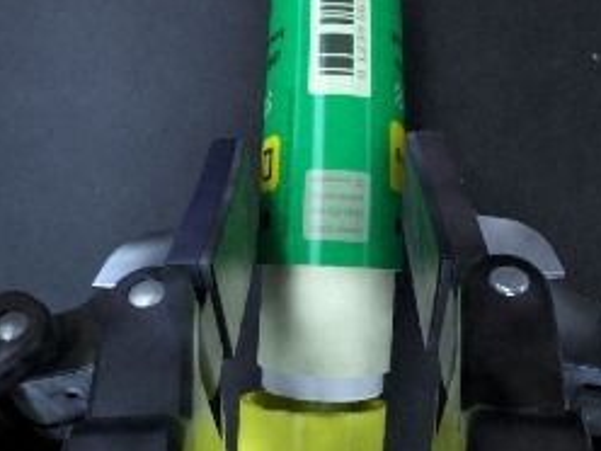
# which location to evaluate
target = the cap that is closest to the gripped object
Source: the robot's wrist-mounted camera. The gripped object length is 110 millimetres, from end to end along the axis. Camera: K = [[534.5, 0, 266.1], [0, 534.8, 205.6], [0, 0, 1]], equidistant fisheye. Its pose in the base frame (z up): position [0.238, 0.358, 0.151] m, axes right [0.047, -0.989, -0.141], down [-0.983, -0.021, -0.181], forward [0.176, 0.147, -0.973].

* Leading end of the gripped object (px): (322, 389)
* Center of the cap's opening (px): (313, 400)
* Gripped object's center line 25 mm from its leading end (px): (328, 269)
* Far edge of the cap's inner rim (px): (314, 390)
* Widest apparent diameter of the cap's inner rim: 131 px
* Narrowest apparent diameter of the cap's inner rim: 22 px
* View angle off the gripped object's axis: 79 degrees
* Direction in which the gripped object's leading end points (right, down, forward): [-0.05, 0.99, -0.14]
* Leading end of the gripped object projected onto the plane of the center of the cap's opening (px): (321, 402)
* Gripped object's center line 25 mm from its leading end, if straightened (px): (327, 269)

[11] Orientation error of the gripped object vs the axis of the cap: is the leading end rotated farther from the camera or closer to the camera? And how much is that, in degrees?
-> 3 degrees farther

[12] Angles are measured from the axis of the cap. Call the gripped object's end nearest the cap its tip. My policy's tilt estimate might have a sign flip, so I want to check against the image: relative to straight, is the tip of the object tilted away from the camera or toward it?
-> The tip is tilted away from the camera.

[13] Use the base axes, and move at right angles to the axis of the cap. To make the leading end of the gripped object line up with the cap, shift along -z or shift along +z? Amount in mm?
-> Hard to tell from this view: probably between 13 mm -z and 0 mm. I'd look again from closer, or from another side.

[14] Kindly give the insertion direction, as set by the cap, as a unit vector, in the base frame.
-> [-1.00, 0.00, 0.01]

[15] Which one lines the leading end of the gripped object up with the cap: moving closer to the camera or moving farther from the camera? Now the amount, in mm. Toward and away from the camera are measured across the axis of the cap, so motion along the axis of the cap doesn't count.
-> Can't tell exactly from this view: probably between 4 mm closer and 10 mm farther. I'd look again from closer, or from another side.

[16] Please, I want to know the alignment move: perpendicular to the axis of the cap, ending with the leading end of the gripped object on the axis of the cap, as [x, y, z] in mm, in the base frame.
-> [0.0, 1.8, -2.4]

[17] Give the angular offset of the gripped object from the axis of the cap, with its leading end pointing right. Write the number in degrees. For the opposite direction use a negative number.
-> -1
